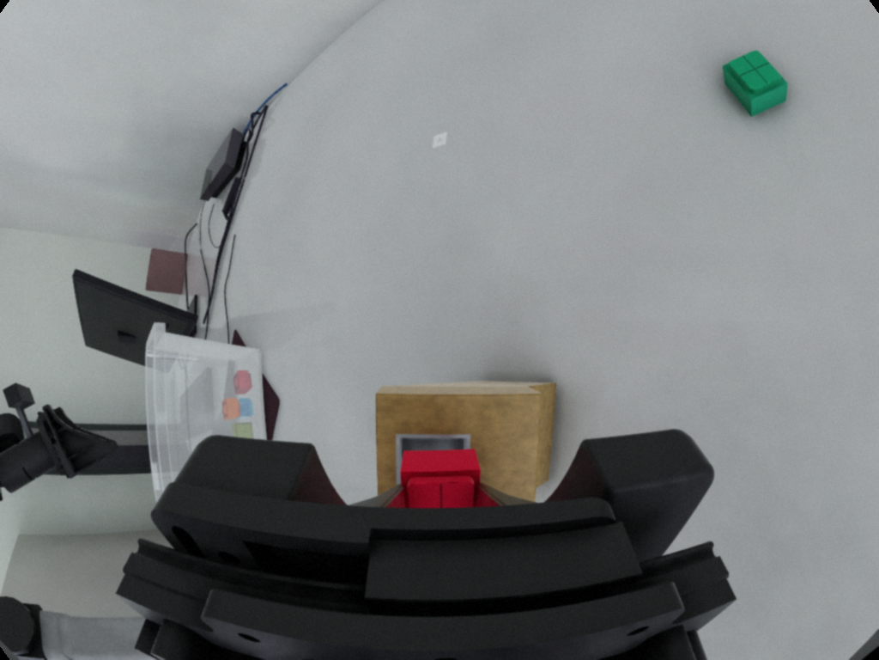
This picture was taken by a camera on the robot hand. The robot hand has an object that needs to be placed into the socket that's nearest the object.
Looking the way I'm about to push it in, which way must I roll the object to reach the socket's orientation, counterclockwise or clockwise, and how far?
Clockwise, 2°.
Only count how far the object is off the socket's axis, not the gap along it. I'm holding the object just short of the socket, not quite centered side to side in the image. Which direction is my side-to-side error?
Rightward.
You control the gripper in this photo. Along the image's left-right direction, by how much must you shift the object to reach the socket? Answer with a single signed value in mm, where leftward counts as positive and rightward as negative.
+3.1 mm
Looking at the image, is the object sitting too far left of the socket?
No
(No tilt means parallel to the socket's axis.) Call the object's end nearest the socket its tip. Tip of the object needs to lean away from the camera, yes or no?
Yes
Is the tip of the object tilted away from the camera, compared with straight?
No
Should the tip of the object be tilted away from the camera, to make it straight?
Yes
